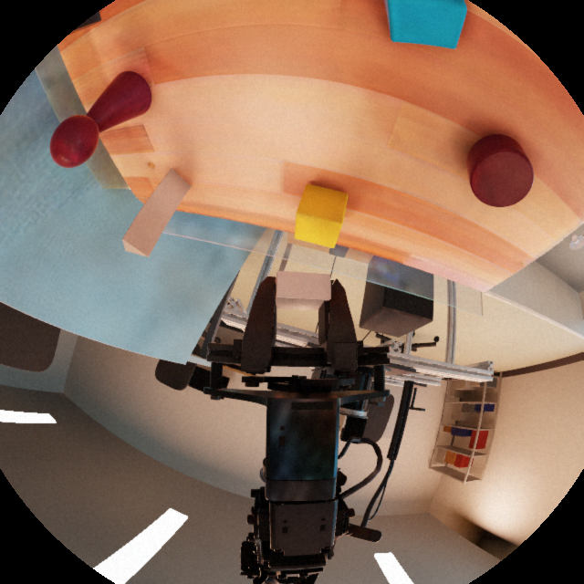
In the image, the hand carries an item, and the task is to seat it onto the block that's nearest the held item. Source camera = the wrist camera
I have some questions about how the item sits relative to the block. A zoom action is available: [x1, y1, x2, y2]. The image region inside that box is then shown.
[210, 180, 360, 330]
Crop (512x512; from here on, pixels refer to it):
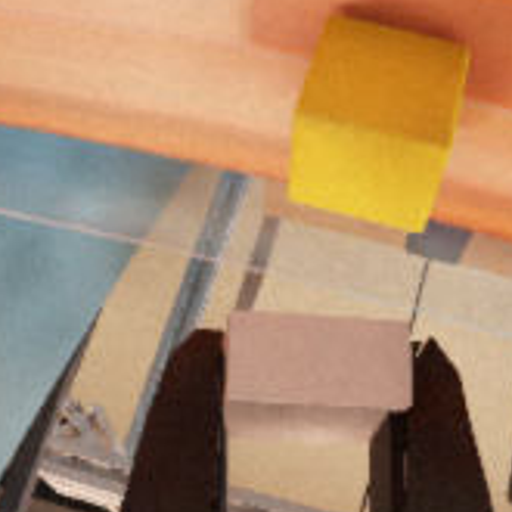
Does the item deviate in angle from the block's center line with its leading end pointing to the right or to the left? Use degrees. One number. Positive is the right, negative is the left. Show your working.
Leading end at [306, 343]
10 mm back along its center line: [306, 399]
If it were straight, that would be at [292, 395]
The difference has a component of 14.6 px to the right
At about 5.95 px/mm, that's 14.6 / 5.95 = 2.5 mm
Its back end leans asin(2.5 / 10) = 14° that way, so its leading end points to the left
Final answer: -14
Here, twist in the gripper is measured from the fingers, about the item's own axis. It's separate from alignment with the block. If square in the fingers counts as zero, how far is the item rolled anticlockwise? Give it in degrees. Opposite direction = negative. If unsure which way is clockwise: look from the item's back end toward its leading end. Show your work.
Across its leading end, its midline runs from [223, 338] to [387, 348]
Square in the fingers, that would run from [223, 340] to [389, 345]
So it's rolled about 6° clockwise
Final answer: -6
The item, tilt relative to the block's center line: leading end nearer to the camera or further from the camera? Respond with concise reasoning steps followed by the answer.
Leading end at [306, 343]
10 mm back along its center line: [306, 399]
If it were straight, that would be at [292, 395]
The difference has a component of 2.0 px further from the camera
At about 2.1 px/mm, that's 2.0 / 2.1 = 1.0 mm
Its back end leans asin(1.0 / 10) = 6° that way, so its leading end points nearer to the camera
Final answer: Nearer
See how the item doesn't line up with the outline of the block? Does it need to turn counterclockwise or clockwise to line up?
counterclockwise
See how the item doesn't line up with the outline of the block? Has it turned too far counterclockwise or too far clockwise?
clockwise
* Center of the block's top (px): [362, 178]
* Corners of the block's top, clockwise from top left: [291, 110], [452, 150], [422, 237], [285, 202]
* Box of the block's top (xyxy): [285, 110, 452, 237]
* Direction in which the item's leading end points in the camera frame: [0.02, -0.96, 0.27]
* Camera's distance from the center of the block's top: 15.7 cm
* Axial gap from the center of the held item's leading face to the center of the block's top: 37.3 mm
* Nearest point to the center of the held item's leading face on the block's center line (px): [316, 346]
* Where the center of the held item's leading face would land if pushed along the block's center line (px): [353, 175]
